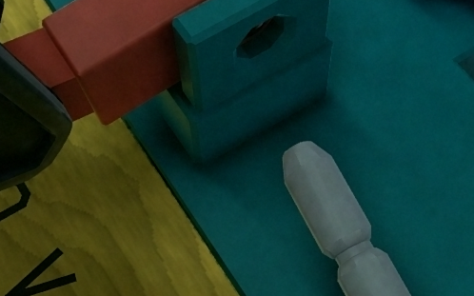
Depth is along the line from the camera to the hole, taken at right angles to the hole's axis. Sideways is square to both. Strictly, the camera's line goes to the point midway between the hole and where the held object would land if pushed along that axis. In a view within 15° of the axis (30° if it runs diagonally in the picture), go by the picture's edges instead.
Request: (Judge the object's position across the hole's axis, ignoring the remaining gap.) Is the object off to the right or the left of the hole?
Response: It's off to the left.
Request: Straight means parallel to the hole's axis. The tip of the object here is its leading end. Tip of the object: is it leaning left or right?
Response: Right.
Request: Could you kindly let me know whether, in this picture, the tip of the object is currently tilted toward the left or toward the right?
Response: The tip is tilted toward the right.
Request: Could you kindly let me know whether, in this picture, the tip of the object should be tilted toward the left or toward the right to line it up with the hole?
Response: The tip should be tilted toward the left.
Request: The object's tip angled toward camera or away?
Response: toward
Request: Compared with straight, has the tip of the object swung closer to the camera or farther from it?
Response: closer
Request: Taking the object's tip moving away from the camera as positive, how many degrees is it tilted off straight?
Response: -6°
